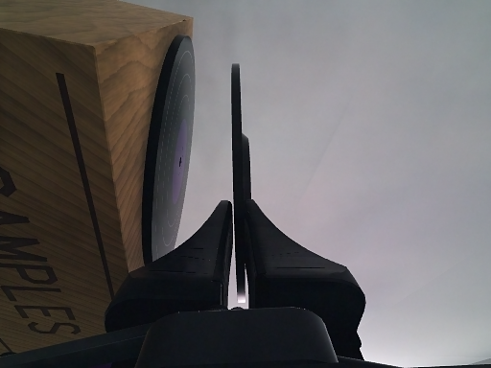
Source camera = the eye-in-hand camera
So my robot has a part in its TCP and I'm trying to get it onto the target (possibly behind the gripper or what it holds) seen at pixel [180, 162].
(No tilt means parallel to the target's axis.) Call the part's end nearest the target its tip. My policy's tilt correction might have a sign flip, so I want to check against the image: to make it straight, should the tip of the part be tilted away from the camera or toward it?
The tip should be tilted toward the camera.
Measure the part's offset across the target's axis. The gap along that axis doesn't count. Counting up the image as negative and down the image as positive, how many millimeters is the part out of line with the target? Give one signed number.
+9.6 mm
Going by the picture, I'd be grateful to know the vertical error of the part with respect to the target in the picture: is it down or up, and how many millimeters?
Down, 9.6 mm
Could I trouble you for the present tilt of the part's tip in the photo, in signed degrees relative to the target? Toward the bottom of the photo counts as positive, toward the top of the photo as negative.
+8.8°
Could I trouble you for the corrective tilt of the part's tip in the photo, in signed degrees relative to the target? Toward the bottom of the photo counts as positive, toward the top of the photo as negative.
-8.8°
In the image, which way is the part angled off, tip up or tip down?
Tip down
